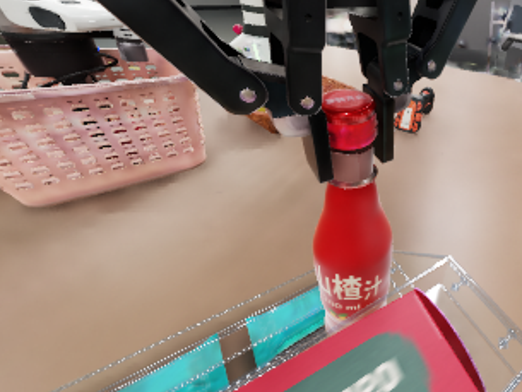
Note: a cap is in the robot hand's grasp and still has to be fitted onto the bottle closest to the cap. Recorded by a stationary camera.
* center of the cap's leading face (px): [349, 133]
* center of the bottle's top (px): [350, 143]
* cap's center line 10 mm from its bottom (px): [347, 116]
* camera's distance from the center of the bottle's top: 14.2 cm
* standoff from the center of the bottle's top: 4.4 mm
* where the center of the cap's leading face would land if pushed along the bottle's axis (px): [349, 141]
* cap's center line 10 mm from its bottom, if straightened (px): [348, 115]
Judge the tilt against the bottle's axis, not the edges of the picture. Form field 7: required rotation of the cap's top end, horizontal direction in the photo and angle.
Right, 3°
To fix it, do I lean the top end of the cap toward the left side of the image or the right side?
Right side
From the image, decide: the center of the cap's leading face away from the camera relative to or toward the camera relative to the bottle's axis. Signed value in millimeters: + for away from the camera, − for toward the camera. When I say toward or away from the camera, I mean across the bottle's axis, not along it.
1.7
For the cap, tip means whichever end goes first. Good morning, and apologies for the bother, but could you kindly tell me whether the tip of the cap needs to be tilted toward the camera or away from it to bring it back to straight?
Toward
